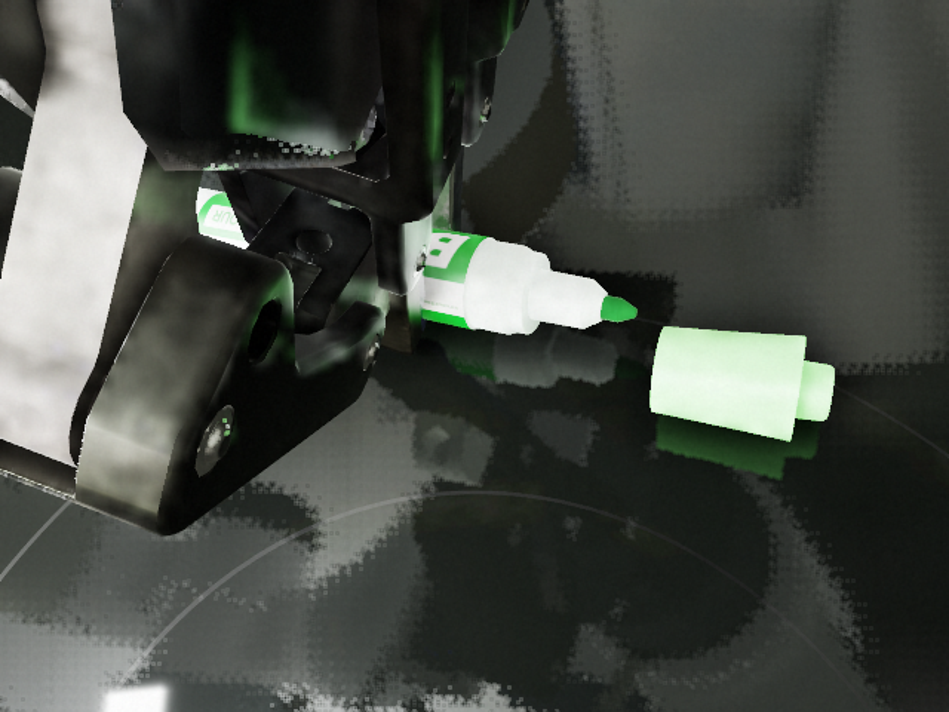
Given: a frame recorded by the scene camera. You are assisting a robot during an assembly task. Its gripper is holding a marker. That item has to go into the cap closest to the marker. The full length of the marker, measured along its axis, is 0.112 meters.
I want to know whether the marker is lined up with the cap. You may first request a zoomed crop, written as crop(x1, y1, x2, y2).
crop(460, 140, 720, 400)
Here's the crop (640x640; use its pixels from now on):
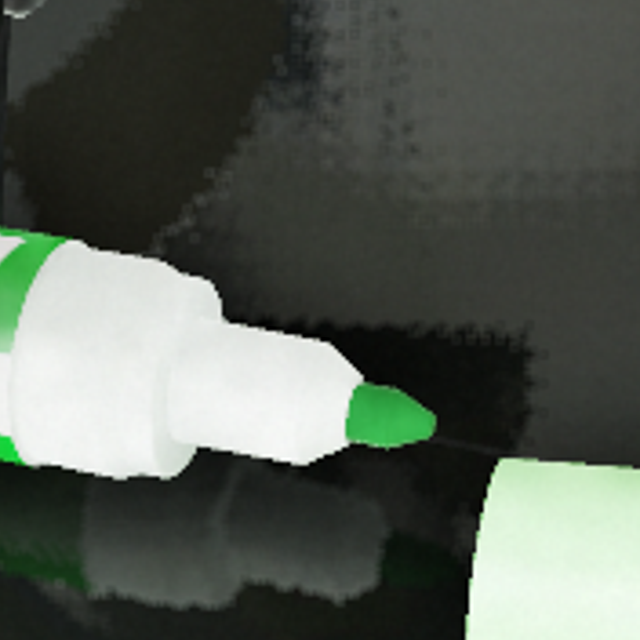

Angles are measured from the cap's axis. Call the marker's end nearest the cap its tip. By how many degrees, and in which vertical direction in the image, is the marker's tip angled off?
4° down

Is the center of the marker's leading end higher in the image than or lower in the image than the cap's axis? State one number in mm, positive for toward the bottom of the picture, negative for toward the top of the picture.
-9.3

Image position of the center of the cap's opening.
(487, 563)

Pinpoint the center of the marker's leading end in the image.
(433, 426)

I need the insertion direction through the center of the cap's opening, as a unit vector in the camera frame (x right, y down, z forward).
[0.93, 0.14, -0.33]

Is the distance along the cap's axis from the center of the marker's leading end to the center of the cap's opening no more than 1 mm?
no

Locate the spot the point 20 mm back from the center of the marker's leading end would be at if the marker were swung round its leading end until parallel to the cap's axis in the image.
(171, 394)

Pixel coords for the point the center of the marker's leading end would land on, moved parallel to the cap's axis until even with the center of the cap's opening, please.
(507, 435)

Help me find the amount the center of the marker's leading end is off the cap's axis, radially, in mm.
9.4
